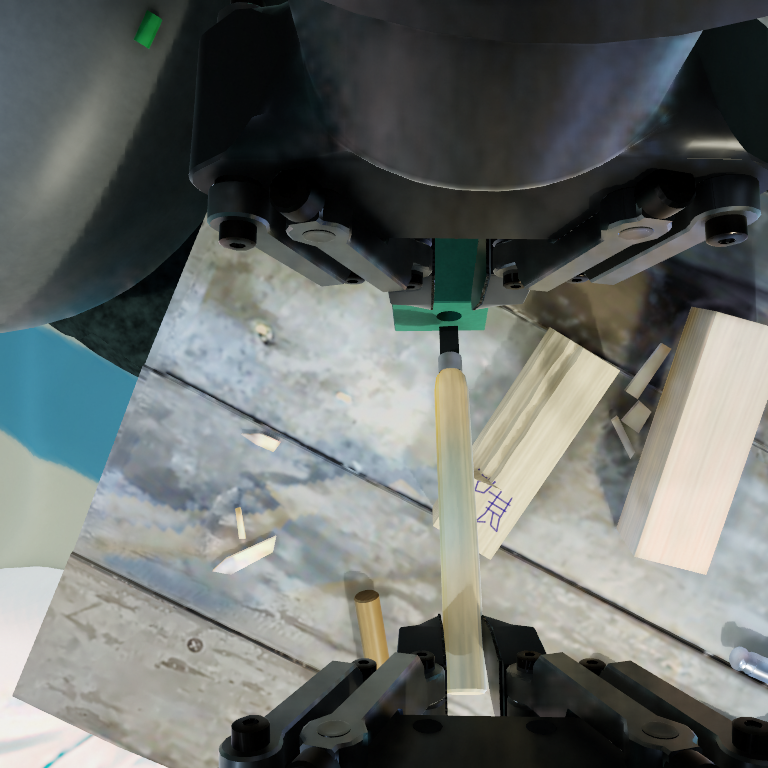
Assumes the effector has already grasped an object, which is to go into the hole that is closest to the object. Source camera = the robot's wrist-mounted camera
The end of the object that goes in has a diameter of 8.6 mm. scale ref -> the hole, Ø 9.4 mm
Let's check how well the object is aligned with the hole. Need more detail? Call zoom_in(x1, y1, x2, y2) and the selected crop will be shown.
zoom_in(400, 290, 520, 410)
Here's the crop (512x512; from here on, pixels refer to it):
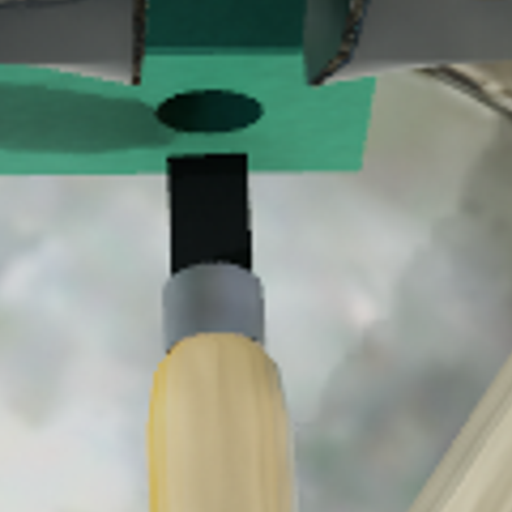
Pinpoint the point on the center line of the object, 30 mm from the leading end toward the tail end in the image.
(221, 458)
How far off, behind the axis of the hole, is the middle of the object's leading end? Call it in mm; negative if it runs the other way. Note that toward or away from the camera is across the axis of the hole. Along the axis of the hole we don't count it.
4.7
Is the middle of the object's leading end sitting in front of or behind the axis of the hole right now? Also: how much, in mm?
behind, 4.7 mm
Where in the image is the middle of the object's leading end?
(206, 152)
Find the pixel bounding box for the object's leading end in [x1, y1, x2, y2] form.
[166, 148, 246, 155]
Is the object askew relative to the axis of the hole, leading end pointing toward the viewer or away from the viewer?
away
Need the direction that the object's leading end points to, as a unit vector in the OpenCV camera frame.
[0.00, -0.88, 0.47]
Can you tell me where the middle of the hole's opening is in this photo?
(209, 112)
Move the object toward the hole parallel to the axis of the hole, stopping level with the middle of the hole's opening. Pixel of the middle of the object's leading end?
(206, 134)
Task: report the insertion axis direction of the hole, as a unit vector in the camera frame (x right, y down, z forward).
[0.01, -0.95, 0.32]
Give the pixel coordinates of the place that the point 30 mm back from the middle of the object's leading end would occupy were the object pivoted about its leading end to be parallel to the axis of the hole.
(211, 479)
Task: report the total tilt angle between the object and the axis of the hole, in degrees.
9°
